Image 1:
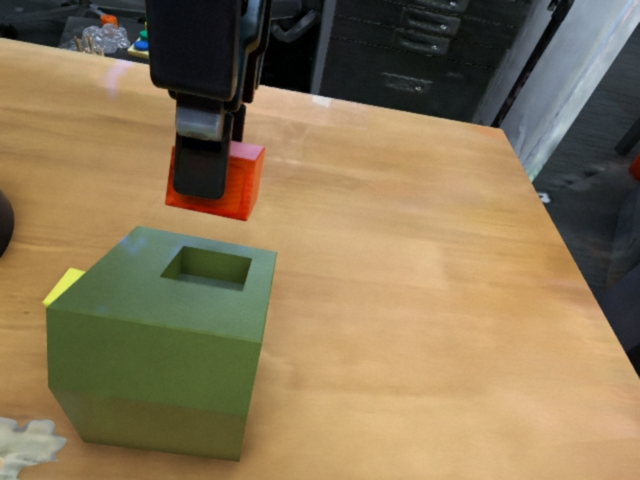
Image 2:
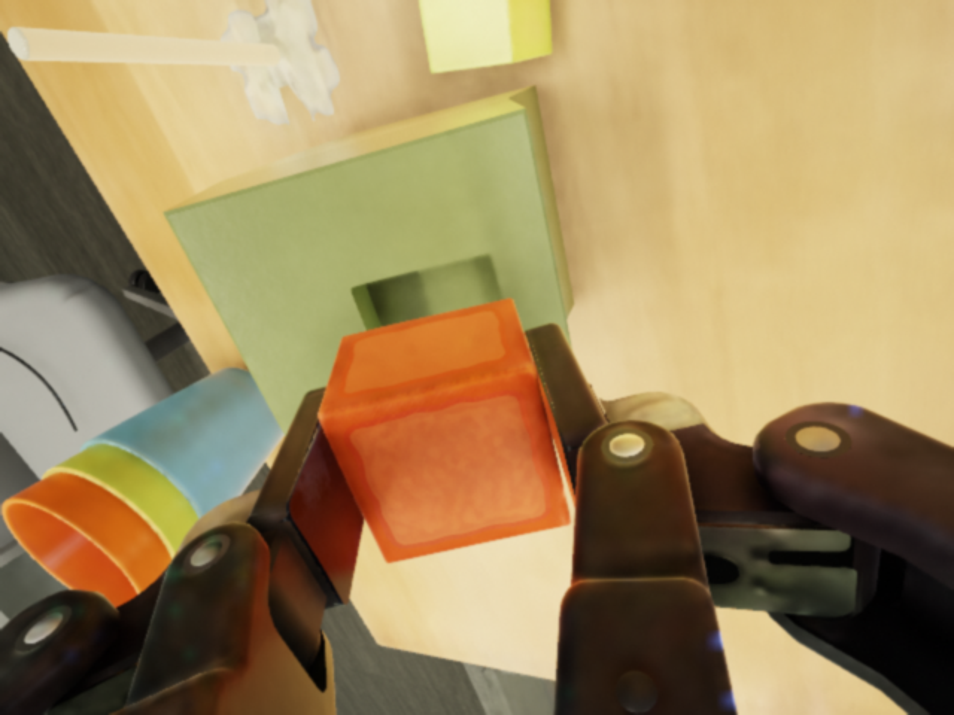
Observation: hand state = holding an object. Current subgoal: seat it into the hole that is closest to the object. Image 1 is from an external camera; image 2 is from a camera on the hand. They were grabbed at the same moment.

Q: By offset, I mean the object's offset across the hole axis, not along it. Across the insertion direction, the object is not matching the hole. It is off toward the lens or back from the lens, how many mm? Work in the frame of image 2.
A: Toward the lens, 3.1 mm.
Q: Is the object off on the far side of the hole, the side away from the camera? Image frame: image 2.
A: No
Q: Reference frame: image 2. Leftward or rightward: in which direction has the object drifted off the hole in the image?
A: Rightward
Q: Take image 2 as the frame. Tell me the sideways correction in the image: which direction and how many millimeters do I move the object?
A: Left, 2.2 mm
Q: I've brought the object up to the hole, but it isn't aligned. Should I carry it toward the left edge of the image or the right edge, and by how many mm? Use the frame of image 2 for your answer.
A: The left edge, 2.2 mm
